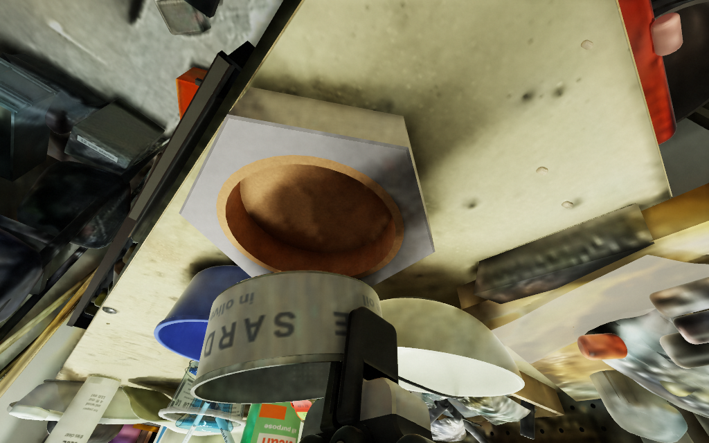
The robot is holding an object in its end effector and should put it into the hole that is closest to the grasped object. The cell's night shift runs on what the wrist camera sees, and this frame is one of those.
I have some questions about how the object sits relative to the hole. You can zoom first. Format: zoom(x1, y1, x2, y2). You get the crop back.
zoom(130, 123, 450, 443)
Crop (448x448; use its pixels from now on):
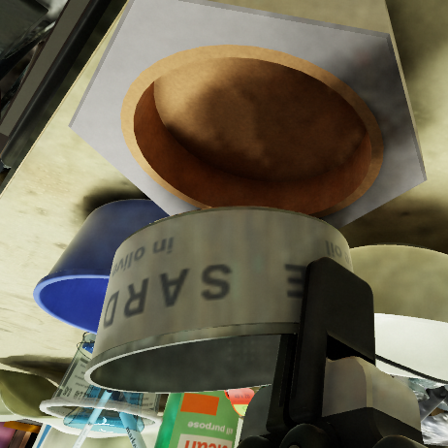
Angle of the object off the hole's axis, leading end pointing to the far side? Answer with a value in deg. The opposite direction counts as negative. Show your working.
If it were straight, the object would be seen about 65° from end-on
It's seen about 68° from end-on
Its tail end leans 68 - 65 = 3° to the far side, so its leading end points to the near side
Answer: -3
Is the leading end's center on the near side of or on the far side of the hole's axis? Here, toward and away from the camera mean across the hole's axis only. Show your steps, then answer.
Leading end at (238, 259), hole at (254, 155)
Gap along the axis ≈ 25.7 mm
Pushed straight in, it lands at (250, 201)
Its miss has a component of 45.7 px to the far side
Scale that way ≈ 1.55 px/mm
Offset = 45.7 / 1.55 = 29.5 mm
Answer: Far side
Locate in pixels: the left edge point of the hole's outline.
(133, 131)
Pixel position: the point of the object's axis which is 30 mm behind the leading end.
(236, 351)
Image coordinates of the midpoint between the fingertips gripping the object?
(331, 279)
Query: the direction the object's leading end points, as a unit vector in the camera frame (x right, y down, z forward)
[-0.11, -0.77, 0.63]
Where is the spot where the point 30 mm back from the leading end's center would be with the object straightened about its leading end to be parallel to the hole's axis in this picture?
(219, 350)
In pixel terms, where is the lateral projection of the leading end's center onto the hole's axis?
(240, 217)
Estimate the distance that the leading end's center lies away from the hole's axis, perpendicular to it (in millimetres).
29.7 mm
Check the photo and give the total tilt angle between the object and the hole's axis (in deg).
10°
